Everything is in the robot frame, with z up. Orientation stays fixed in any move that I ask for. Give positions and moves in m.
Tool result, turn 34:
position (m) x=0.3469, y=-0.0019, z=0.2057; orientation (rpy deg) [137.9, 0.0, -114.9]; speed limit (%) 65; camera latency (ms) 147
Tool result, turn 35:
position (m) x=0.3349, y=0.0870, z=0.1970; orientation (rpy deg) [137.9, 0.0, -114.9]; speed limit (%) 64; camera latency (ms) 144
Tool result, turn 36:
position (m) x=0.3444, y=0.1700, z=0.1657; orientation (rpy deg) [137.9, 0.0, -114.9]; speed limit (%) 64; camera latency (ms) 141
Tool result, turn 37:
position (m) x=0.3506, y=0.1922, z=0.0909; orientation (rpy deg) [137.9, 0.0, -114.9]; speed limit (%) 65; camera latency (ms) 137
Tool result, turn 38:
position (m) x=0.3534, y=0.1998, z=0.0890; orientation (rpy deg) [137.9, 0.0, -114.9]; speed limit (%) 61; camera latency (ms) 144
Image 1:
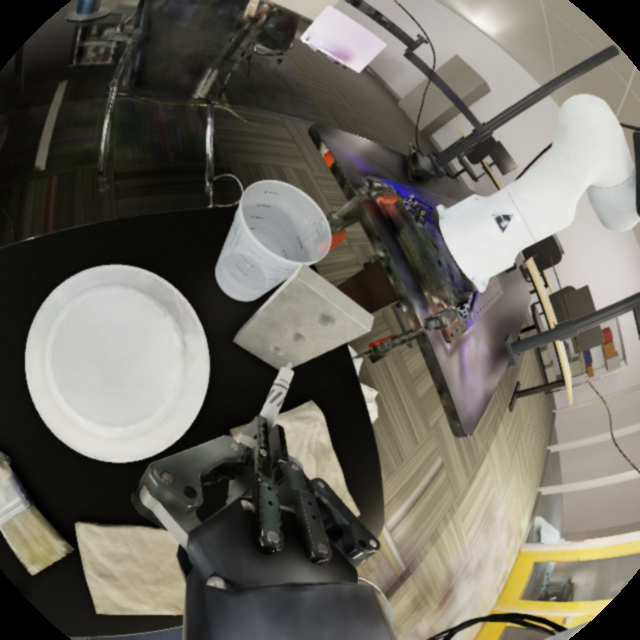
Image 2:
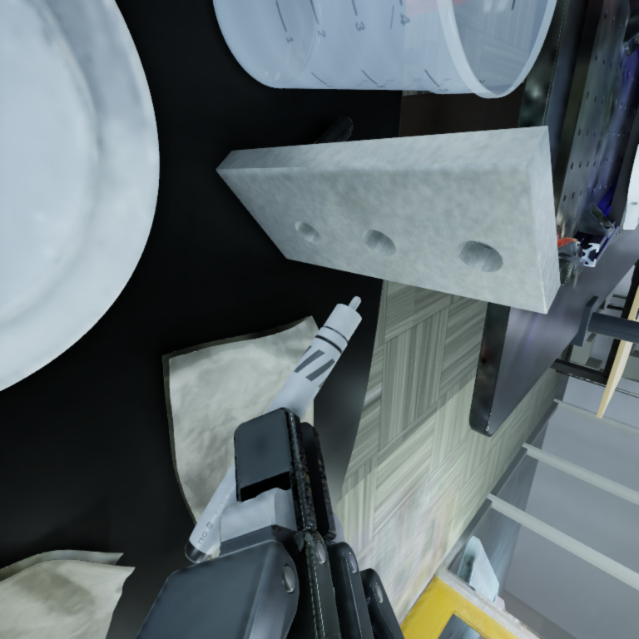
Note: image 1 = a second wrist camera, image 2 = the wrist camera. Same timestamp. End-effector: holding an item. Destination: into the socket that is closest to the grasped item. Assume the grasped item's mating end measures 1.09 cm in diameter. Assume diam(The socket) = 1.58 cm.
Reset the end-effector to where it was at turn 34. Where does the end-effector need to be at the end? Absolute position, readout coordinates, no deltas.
x=0.3469, y=-0.0019, z=0.2057

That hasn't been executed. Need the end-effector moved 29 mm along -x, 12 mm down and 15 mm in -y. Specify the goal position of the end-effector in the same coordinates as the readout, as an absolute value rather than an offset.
x=0.3244, y=0.1848, z=0.0770
